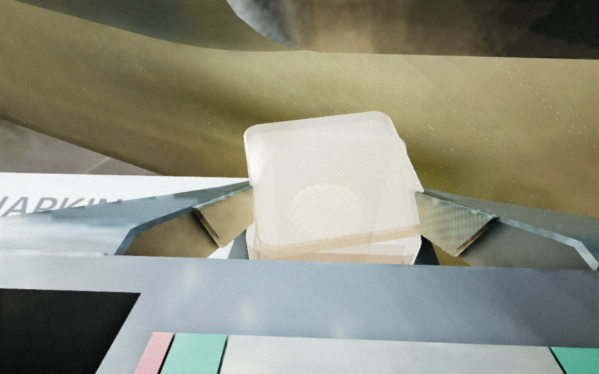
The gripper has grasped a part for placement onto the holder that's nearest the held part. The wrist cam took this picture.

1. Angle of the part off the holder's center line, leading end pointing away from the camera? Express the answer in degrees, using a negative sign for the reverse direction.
1

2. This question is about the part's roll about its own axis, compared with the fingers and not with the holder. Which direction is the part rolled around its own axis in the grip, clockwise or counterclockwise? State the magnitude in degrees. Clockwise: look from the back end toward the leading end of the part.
12° counterclockwise

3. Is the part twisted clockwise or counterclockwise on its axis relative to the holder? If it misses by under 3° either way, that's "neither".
Counterclockwise

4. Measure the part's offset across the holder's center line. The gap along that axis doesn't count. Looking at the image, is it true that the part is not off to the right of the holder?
Yes

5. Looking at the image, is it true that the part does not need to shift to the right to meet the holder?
No

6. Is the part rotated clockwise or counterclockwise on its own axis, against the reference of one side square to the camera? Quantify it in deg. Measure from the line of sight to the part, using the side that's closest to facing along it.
17° counterclockwise
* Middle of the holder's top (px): (332, 185)
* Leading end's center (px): (330, 179)
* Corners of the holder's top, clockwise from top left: (260, 129), (404, 134), (425, 257), (242, 250)
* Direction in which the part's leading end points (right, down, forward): [-0.01, 0.64, 0.77]
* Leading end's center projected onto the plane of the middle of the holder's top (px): (330, 184)
